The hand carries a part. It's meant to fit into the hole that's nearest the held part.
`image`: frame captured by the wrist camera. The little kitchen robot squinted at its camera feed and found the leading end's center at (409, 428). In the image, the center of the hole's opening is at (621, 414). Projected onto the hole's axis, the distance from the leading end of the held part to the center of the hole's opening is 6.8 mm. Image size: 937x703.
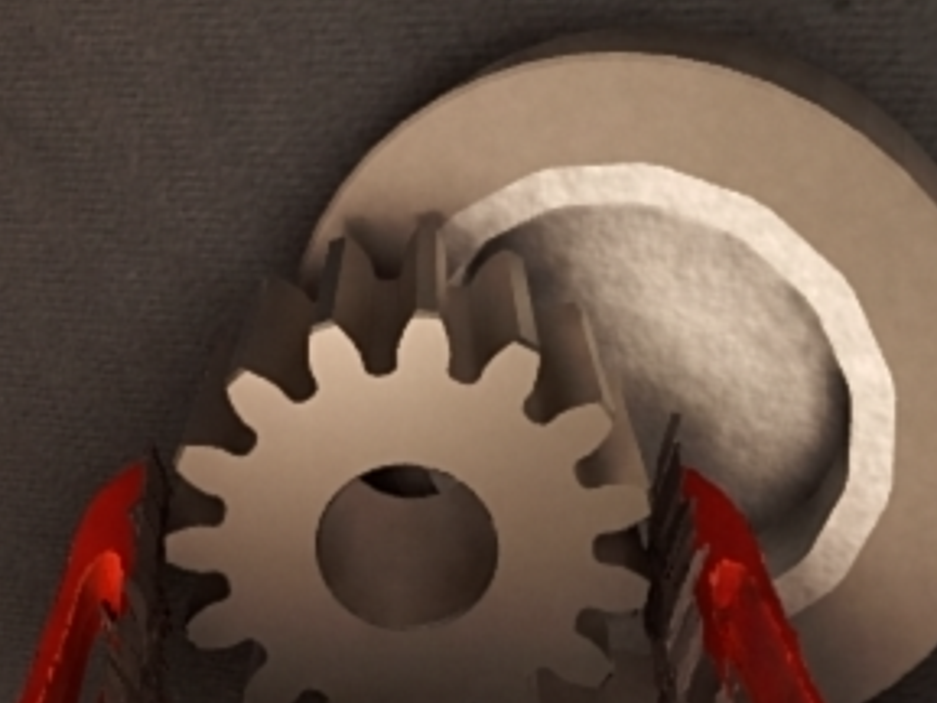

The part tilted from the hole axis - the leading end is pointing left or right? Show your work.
Leading end at (409, 428)
20 mm back along its center line: (407, 518)
If it were straight, that would be at (344, 510)
The difference has a component of 60.8 px right
At about 10.82 px/mm, that's 60.8 / 10.82 = 5.6 mm
Its back end leans asin(5.6 / 20) = 16° that way, so its leading end points left
So: left
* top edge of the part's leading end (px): (412, 225)
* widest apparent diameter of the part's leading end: 419 px
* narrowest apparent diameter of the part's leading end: 388 px
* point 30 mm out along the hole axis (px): (560, 545)
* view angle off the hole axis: 24 deg
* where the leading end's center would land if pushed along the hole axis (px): (428, 404)
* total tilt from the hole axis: 16 deg
